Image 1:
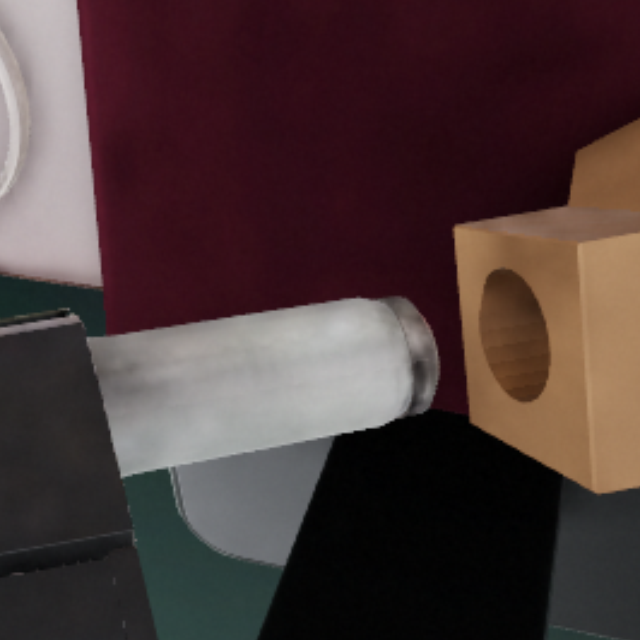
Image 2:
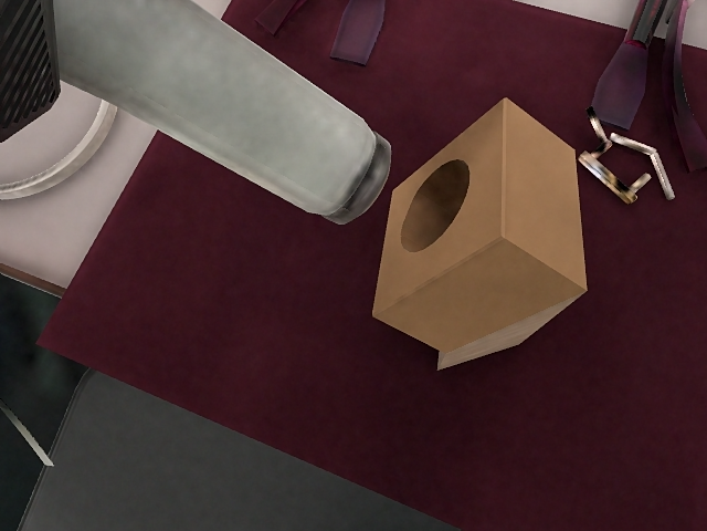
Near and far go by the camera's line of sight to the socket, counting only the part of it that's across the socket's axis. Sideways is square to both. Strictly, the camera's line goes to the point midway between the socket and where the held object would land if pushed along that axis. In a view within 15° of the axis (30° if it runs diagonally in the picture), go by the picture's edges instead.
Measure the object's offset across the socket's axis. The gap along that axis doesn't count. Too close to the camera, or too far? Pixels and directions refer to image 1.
Too far.
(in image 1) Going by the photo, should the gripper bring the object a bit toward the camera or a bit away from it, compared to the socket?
A bit toward the camera, 4.8 mm.
